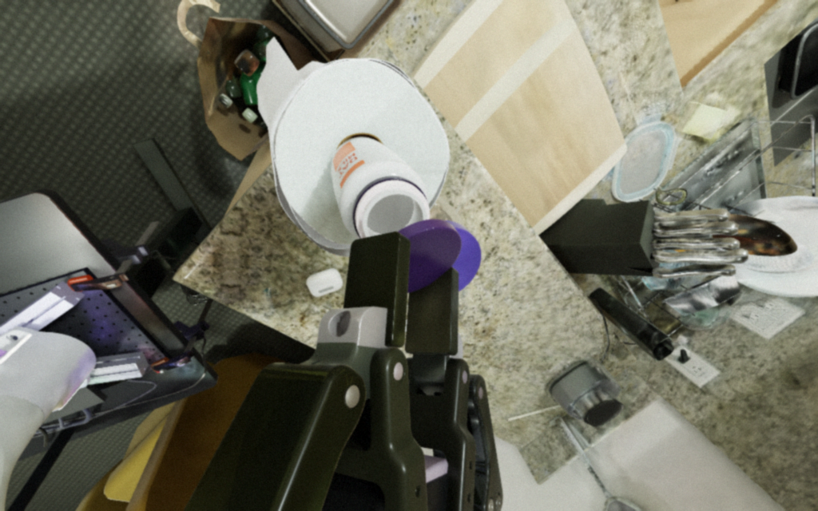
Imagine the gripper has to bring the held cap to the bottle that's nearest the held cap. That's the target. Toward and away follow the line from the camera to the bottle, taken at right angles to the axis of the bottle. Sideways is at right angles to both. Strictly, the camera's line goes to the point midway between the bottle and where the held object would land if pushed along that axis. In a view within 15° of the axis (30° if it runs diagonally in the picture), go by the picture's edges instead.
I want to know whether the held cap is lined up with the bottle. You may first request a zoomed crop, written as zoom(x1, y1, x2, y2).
zoom(340, 150, 500, 310)
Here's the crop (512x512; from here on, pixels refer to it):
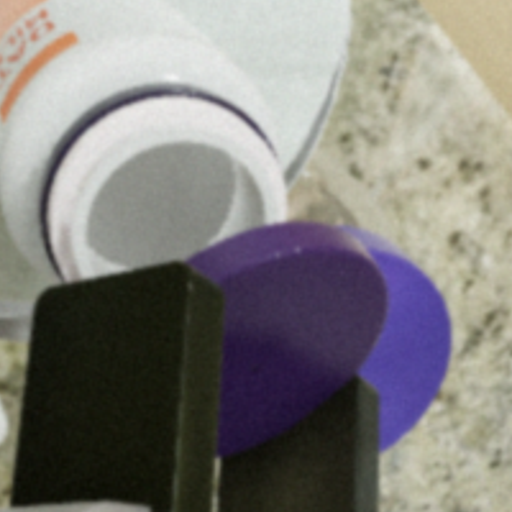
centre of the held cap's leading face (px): (239, 336)
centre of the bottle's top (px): (178, 231)
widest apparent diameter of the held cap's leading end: 304 px
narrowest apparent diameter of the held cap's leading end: 170 px
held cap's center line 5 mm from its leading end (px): (257, 365)
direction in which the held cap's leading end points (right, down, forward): [-0.43, -0.71, 0.56]
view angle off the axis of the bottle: 28°
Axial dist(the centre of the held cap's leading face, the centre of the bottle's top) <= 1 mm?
no
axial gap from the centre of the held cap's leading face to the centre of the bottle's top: 0.033 m
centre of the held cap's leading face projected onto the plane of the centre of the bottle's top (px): (178, 232)
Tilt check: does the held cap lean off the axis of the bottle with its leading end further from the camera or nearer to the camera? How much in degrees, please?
22° nearer
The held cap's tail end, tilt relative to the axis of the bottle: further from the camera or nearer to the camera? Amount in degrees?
22° further
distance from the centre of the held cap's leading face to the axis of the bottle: 0.000 m
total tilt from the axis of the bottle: 22°
